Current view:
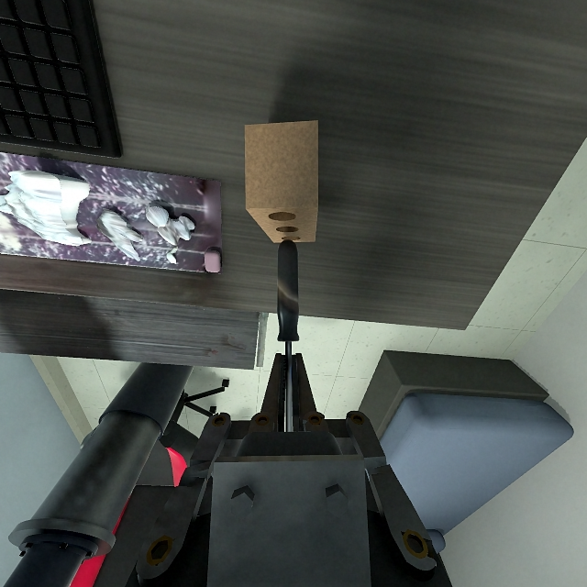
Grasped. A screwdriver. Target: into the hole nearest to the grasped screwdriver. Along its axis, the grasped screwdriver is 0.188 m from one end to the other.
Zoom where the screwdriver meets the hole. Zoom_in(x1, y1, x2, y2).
zoom_in(240, 210, 360, 330)
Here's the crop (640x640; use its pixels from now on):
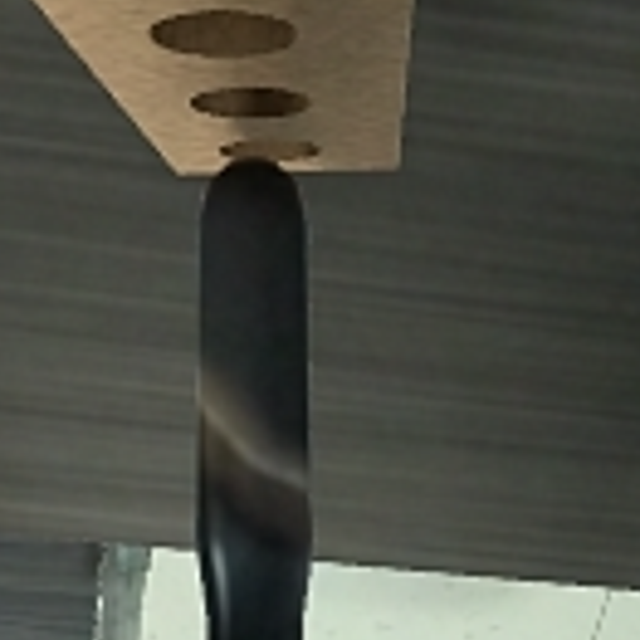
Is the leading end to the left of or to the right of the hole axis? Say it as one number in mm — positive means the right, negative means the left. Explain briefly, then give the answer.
Leading end at (252, 164), hole at (251, 103)
Gap along the axis ≈ 8.5 mm
Pushed straight in, it lands at (251, 113)
Its miss has a component of 0.8 px to the right
Scale that way ≈ 6.06 px/mm
Offset = 0.8 / 6.06 = 0.1 mm
=> +0.1
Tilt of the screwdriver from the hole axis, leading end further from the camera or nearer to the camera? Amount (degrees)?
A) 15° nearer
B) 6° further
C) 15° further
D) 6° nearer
C
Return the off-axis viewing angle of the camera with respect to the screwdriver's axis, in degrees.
63
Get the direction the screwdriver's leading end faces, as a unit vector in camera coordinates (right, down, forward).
[-0.01, -0.97, 0.24]
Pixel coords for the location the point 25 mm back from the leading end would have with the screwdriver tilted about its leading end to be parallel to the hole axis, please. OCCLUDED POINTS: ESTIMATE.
(253, 313)
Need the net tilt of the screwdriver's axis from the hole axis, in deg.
15
